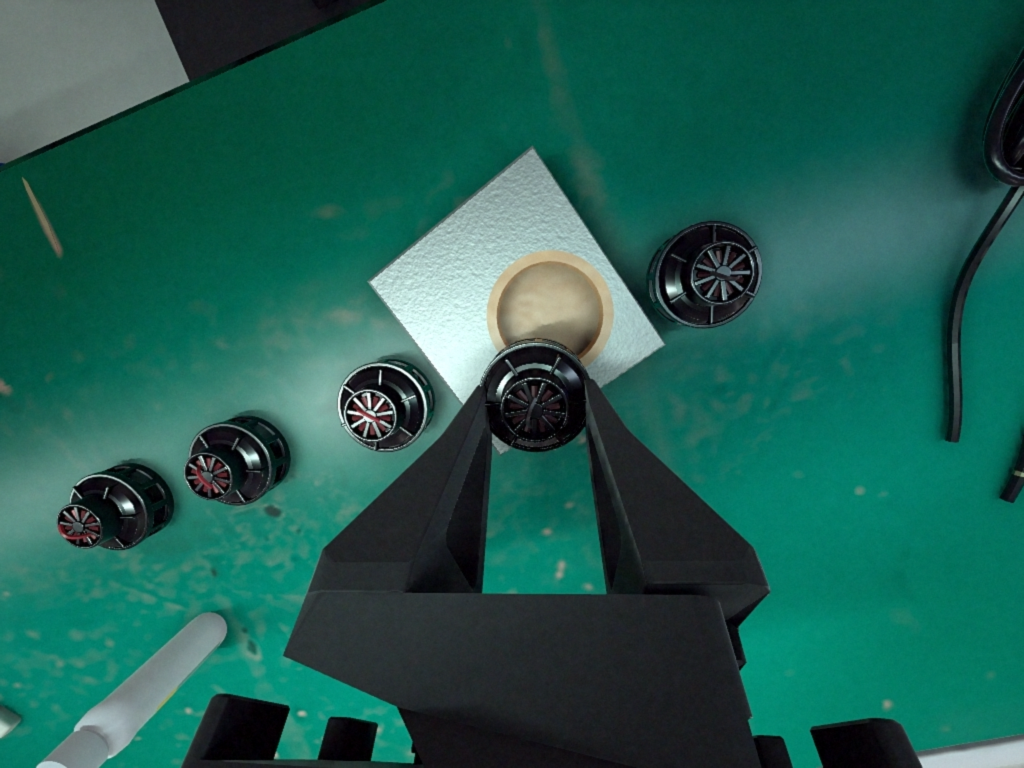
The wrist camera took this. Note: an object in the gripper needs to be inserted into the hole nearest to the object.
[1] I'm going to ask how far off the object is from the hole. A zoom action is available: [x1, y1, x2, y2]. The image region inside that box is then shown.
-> [310, 240, 690, 620]
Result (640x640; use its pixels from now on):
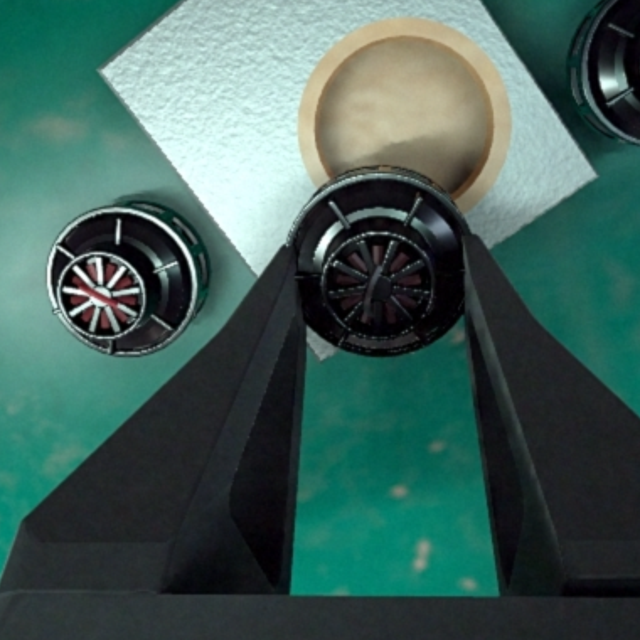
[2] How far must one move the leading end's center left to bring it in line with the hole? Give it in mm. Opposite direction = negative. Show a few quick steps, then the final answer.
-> Leading end at (380, 249), hole at (403, 128)
Gap along the axis ≈ 3.8 mm
Pushed straight in, it lands at (380, 246)
Its miss has a component of 21.0 px left
Scale that way ≈ 4.5 px/mm
Offset = 21.0 / 4.5 = 4.7 mm
Answer: -4.7
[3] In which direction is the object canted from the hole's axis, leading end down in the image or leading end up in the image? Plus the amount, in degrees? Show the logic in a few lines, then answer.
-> Leading end at (380, 249)
30 mm back along its center line: (378, 294)
If it were straight, that would be at (378, 283)
The difference has a component of 11.0 px down in the image
At about 5.46 px/mm, that's 11.0 / 5.46 = 2.0 mm
Its tail end leans asin(2.0 / 30) = 4° that way, so its leading end points up in the image
Answer: 4 deg up
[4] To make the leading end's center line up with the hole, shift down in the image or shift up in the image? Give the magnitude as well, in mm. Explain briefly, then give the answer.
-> Leading end at (380, 249), hole at (403, 128)
Gap along the axis ≈ 3.8 mm
Pushed straight in, it lands at (380, 246)
Its miss has a component of 117.9 px down in the image
Scale that way ≈ 4.48 px/mm
Offset = 117.9 / 4.48 = 26.3 mm
Answer: 26.3 mm up
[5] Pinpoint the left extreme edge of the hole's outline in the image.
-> (313, 128)
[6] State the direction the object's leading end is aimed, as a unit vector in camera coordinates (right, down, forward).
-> [0.07, -0.25, 0.96]
